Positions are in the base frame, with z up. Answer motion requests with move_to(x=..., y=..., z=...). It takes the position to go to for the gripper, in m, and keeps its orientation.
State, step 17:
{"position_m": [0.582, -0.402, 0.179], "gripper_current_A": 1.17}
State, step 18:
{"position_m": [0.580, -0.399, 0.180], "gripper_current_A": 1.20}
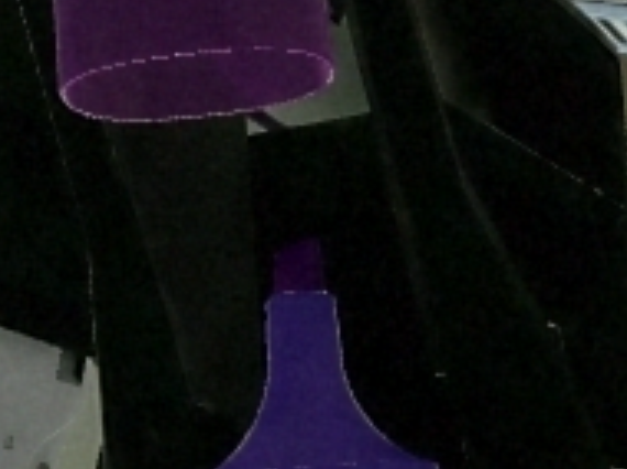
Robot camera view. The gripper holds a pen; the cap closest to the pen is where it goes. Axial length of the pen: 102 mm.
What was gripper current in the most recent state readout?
1.20 A
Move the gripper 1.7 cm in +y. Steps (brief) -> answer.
Now at [0.580, -0.399, 0.180]
Move by [0.000, 0.017, 0.000]
x: 0.580 + 0.000 = 0.580
y: -0.399 + 0.017 = -0.382
z: 0.180 + 0.000 = 0.180
Answer: move_to(x=0.580, y=-0.382, z=0.180)
